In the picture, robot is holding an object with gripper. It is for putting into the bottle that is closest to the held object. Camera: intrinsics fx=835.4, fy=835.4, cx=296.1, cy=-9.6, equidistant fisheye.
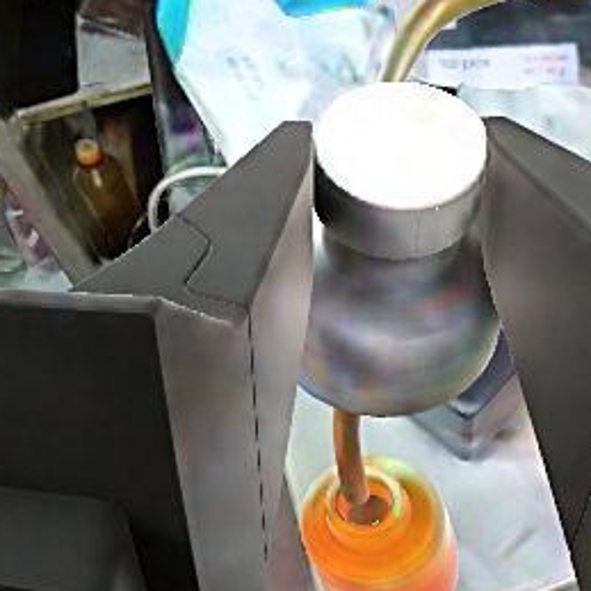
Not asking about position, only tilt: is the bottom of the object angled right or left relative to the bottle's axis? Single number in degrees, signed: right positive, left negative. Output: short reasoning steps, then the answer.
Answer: Bottom at (354, 494)
50 mm back along its center line: (364, 411)
If it were straight, that would be at (324, 422)
The difference has a component of 41.0 px right
At about 5.12 px/mm, that's 41.0 / 5.12 = 8.0 mm
Its tail end leans asin(8.0 / 50) = 9° that way, so its bottom points left
Answer: -9

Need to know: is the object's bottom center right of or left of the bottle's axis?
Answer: Left

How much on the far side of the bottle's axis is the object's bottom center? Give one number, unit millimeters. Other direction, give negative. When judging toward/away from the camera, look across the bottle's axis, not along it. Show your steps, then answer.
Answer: Bottom at (354, 494), bottle at (364, 499)
Gap along the axis ≈ 14.5 mm
Pushed straight in, it lands at (361, 510)
Its miss has a component of 8.8 px toward the camera
Scale that way ≈ 3.47 px/mm
Offset = 8.8 / 3.47 = 2.5 mm
Answer: -2.5
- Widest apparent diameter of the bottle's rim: 56 px
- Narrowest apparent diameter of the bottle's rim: 50 px
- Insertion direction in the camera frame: [0.18, 0.78, 0.60]
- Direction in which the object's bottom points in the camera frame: [0.02, 0.81, 0.58]
